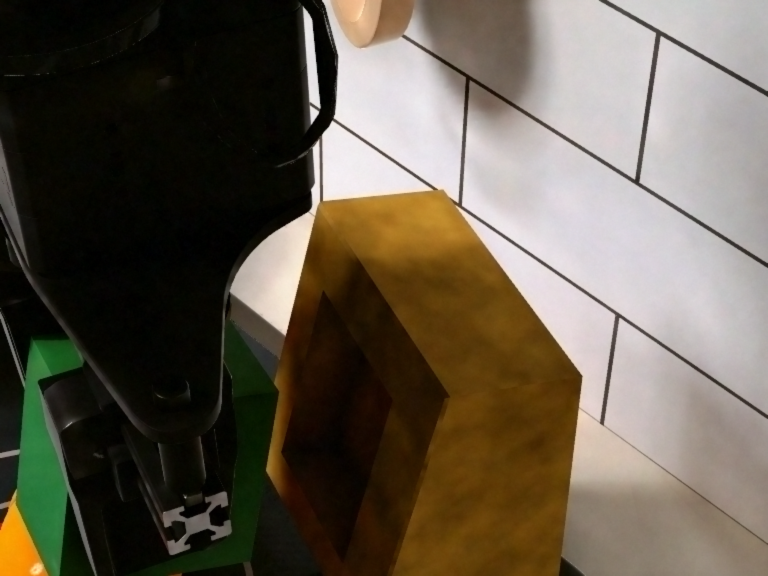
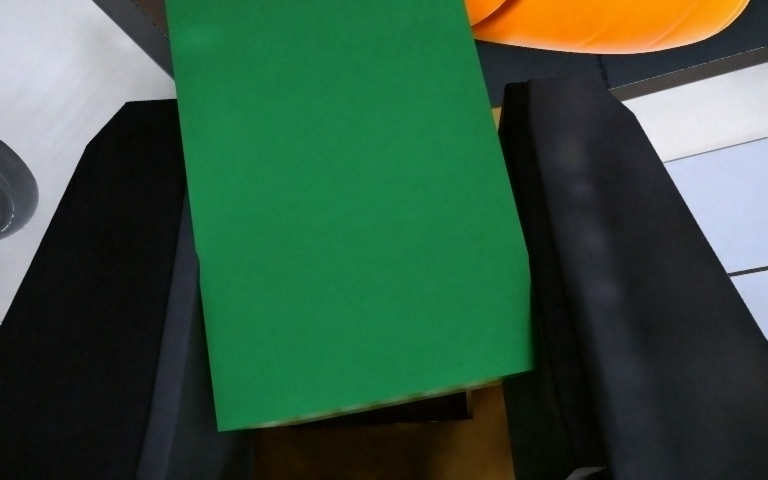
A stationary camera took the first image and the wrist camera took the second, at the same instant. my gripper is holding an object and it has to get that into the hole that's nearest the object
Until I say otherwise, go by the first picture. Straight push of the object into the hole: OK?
Not yet. Roll the object 7.7° clockwise, as seen from its rear end. Then push it straight in.
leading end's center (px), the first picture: (237, 436)
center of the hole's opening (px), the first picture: (333, 428)
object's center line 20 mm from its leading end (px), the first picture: (133, 451)
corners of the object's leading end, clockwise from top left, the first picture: (223, 311), (279, 391), (250, 561), (200, 475)
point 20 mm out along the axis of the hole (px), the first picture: (234, 444)
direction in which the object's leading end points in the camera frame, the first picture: [0.89, -0.09, 0.45]
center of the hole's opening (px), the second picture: (367, 288)
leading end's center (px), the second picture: (369, 262)
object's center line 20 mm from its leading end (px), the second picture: (358, 221)
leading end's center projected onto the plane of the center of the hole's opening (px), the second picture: (378, 288)
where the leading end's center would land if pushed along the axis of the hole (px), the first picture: (329, 421)

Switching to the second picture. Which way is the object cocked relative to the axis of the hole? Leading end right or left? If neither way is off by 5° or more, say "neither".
neither
